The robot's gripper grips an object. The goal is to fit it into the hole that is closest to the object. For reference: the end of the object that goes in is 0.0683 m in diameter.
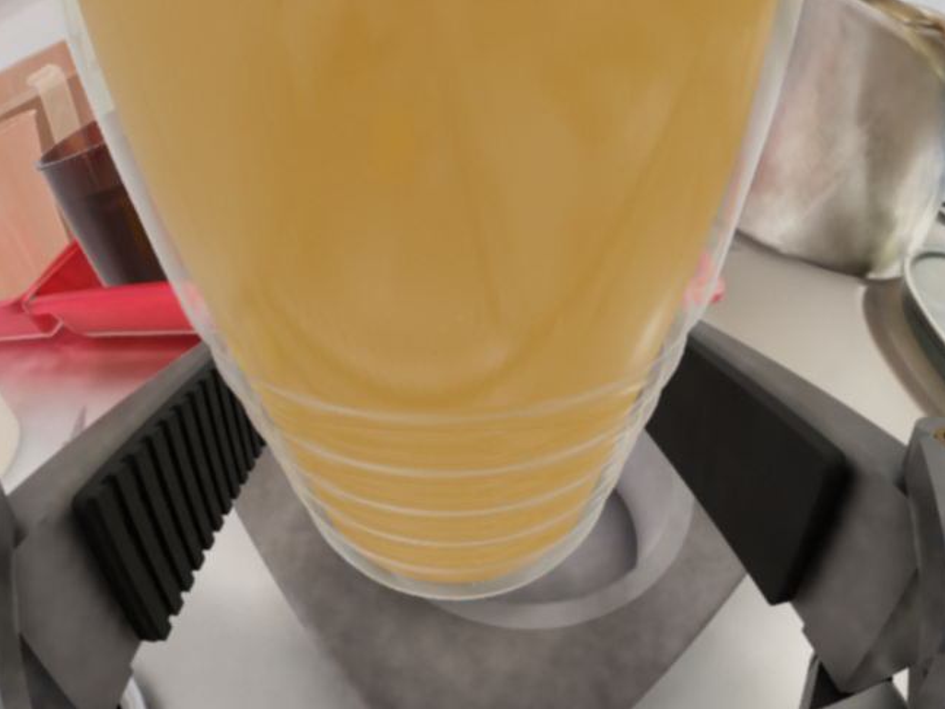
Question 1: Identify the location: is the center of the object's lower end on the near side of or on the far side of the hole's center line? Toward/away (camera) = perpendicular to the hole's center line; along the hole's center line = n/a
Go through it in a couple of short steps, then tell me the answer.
Leading end at [455, 465], hole at [526, 462]
Gap along the axis ≈ 6.8 mm
Pushed straight in, it lands at [456, 483]
Its miss has a component of 22.7 px to the near side
Scale that way ≈ 3.48 px/mm
Offset = 22.7 / 3.48 = 6.5 mm
=> near side
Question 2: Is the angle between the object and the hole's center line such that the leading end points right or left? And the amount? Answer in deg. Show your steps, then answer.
Leading end at [455, 465]
50 mm back along its center line: [447, 265]
If it were straight, that would be at [443, 262]
The difference has a component of 5.1 px right
At about 6.61 px/mm, that's 5.1 / 6.61 = 0.8 mm
Its upper end leans asin(0.8 / 50) = 1° that way, so its leading end points left
=> left, 1 deg
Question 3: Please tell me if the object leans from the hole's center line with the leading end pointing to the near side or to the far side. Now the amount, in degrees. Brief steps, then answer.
If it were straight, the object would be seen about 37° from end-on
It's seen about 36° from end-on
Its upper end leans 37 - 36 = 1° to the near side, so its leading end points to the far side
=> far side, 1 deg
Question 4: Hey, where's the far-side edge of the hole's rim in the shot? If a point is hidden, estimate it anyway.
[523, 361]
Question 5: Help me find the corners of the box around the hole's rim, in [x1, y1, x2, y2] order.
[375, 362, 672, 603]
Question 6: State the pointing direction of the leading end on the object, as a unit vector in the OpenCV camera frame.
[0.05, 0.69, 0.72]
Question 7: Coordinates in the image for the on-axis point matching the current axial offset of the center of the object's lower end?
[528, 444]
